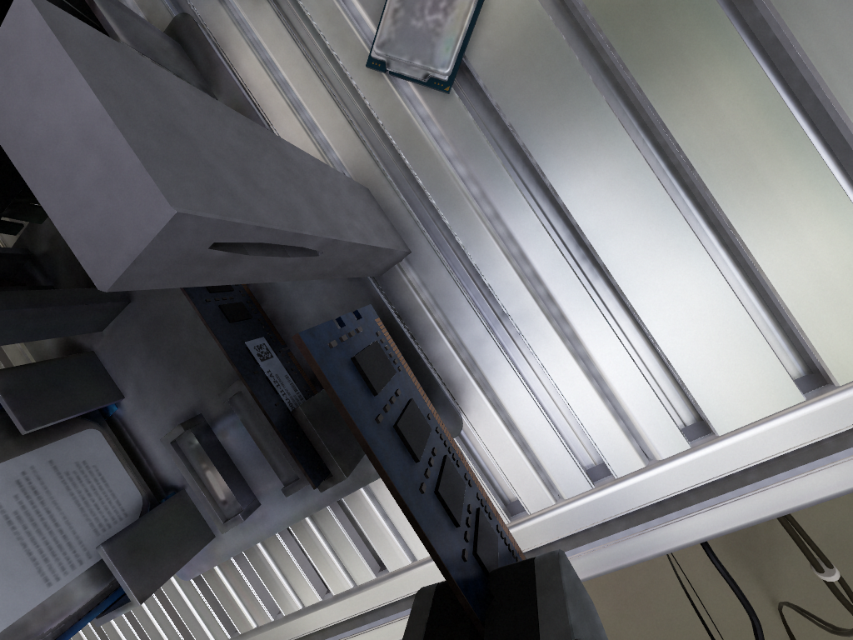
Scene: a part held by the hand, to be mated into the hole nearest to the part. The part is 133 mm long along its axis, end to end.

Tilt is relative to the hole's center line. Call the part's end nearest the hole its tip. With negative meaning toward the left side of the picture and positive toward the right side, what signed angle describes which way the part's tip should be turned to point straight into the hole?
-2°
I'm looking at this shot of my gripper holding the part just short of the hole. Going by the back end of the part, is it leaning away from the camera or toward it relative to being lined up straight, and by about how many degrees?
Away from the camera, 5°
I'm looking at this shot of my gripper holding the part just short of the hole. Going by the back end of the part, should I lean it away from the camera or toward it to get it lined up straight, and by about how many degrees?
Toward the camera, 5°
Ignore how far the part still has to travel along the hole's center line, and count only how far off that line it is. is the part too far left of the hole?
no
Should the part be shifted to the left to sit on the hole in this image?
Yes
